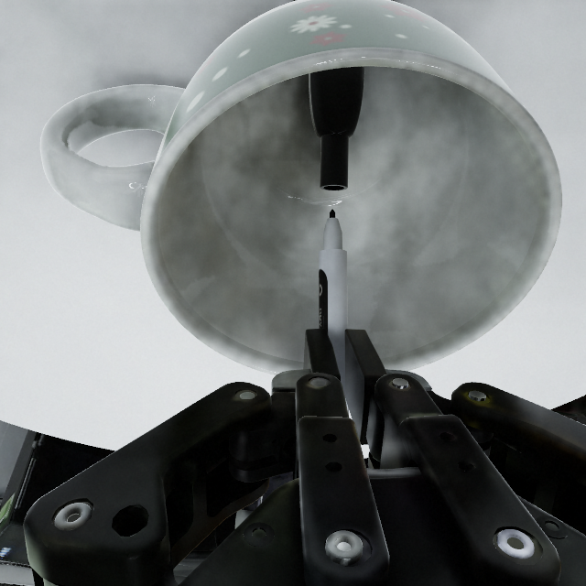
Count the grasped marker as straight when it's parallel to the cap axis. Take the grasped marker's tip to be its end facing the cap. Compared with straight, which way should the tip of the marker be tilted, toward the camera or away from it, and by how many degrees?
Toward the camera, 7°
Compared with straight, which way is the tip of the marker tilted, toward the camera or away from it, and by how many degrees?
Away from the camera, 7°
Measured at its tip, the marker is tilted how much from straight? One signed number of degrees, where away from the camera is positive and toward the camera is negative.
+7°
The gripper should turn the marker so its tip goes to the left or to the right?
So the tip goes to the right.
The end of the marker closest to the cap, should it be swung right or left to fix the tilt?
It should be swung right.
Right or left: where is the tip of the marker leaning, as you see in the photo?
left
